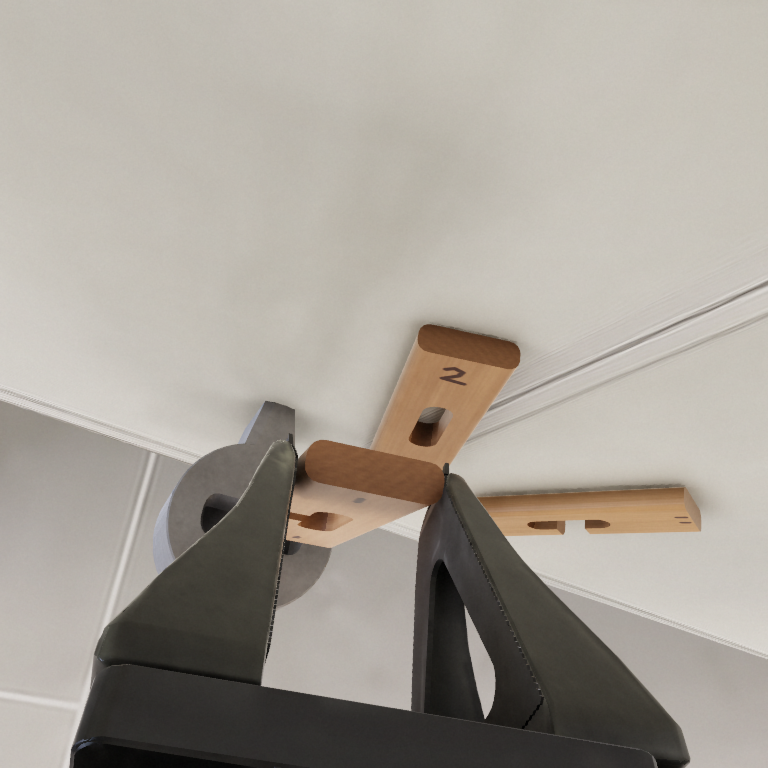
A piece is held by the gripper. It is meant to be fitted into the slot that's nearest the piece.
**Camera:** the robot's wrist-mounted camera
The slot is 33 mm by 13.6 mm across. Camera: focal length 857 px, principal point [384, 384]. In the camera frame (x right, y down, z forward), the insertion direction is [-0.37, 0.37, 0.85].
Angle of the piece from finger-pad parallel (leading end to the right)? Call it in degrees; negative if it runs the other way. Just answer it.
-3

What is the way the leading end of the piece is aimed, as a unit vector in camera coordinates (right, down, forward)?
[-0.27, 0.27, 0.93]

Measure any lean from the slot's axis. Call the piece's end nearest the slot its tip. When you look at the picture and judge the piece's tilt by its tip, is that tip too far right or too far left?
The tip is too far right.

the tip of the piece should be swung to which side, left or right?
left

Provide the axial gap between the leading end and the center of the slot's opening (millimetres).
21

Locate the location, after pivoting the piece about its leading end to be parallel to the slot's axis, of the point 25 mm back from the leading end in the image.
[321, 505]

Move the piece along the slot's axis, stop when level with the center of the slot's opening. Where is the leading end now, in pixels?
[274, 542]

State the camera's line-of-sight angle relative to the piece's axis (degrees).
12

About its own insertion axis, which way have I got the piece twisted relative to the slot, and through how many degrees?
Counterclockwise, through 3 degrees.

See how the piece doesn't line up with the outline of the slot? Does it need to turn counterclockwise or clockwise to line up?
clockwise

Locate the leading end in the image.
[294, 526]

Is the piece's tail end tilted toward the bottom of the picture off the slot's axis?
Yes

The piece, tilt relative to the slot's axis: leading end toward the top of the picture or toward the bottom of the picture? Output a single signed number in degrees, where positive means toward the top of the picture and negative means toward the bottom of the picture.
+7

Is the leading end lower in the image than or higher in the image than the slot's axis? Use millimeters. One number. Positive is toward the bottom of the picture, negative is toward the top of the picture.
+5

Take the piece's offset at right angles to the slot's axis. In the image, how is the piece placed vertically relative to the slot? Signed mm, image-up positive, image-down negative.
-5 mm

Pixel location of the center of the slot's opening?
[253, 524]

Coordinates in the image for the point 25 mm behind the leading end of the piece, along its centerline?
[310, 515]
